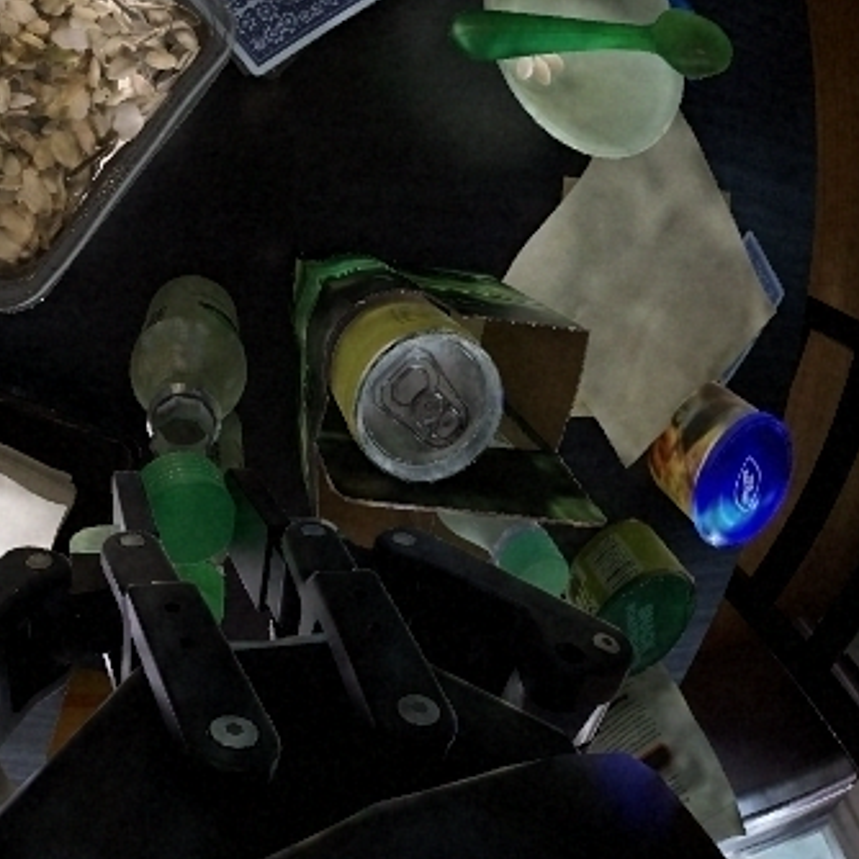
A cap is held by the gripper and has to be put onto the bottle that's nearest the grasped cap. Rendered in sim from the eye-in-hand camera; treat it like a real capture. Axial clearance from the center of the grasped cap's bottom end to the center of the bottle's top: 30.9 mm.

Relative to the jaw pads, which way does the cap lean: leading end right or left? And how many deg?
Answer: 0 degrees
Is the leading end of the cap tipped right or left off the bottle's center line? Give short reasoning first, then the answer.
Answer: Leading end at (177, 491)
10 mm back along its center line: (183, 510)
If it were straight, that would be at (175, 510)
The difference has a component of 8.6 px right
At about 3.82 px/mm, that's 8.6 / 3.82 = 2.3 mm
Its rear end leans asin(2.3 / 10) = 13° that way, so its leading end points left
Answer: Left
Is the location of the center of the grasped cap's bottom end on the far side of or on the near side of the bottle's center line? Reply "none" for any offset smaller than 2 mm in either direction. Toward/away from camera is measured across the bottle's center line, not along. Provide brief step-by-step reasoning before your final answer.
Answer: Leading end at (177, 491), bottle at (181, 442)
Gap along the axis ≈ 30.9 mm
Pushed straight on, it lands at (182, 443)
Its miss has a component of 1.1 px to the far side
Scale that way ≈ 2.87 px/mm
Offset = 1.1 / 2.87 = 0.4 mm
Answer: none
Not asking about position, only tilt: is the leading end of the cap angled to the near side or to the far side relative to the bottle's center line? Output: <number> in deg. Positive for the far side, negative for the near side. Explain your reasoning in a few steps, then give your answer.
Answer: Leading end at (177, 491)
10 mm back along its center line: (183, 510)
If it were straight, that would be at (175, 510)
The difference has a component of 0.8 px to the near side
At about 3.29 px/mm, that's 0.8 / 3.29 = 0.2 mm
Its rear end leans asin(0.2 / 10) = 1° that way, so its leading end points to the far side
Answer: 1
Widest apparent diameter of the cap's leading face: 92 px
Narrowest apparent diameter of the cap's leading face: 79 px
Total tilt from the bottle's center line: 13 degrees
